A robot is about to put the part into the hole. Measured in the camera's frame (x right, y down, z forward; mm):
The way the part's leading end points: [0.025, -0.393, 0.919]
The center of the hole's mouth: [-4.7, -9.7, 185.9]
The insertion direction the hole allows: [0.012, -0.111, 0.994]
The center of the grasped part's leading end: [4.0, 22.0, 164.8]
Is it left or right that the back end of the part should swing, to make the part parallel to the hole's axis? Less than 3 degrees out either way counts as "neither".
neither
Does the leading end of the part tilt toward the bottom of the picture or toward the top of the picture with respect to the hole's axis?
Up
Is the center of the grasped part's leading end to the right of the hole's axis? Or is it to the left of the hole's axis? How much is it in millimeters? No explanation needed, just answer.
Right, 9.0 mm
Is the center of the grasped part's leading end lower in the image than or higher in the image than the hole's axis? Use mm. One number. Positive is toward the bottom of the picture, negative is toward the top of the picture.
29.1
